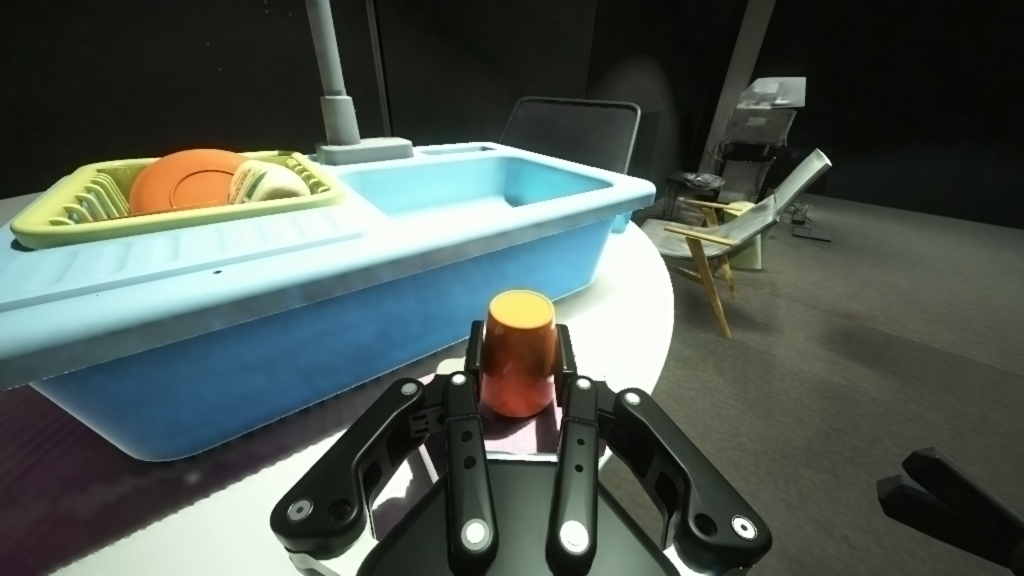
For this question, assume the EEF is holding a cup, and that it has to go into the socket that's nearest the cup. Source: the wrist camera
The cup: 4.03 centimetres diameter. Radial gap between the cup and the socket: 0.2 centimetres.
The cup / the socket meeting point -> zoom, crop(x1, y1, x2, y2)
crop(420, 250, 630, 460)
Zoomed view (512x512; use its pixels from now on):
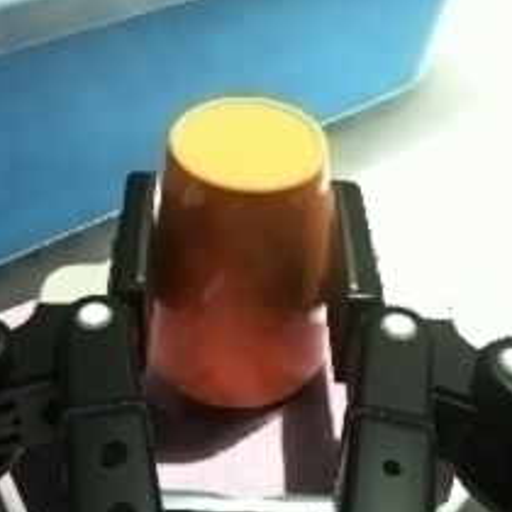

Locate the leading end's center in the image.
(234,332)

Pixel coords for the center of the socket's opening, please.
(217,341)

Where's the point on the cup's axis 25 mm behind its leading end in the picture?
(241,249)

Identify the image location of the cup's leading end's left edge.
(145,326)

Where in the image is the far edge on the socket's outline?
(221,273)

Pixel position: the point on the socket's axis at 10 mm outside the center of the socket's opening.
(218,308)

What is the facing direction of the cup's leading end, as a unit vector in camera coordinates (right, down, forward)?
[-0.04, 0.85, 0.53]

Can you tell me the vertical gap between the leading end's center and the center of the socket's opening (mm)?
3.1

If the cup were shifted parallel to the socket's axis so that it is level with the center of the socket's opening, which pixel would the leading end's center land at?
(234,342)

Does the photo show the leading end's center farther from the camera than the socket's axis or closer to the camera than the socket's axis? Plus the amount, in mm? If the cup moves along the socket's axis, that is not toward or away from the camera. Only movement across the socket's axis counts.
0.1 mm closer

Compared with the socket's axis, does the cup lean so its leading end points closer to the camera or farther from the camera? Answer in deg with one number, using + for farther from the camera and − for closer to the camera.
1

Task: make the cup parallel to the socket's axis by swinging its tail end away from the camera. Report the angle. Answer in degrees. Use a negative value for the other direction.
1

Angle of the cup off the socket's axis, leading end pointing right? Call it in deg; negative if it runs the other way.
-1

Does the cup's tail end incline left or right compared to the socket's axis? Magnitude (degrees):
1° right
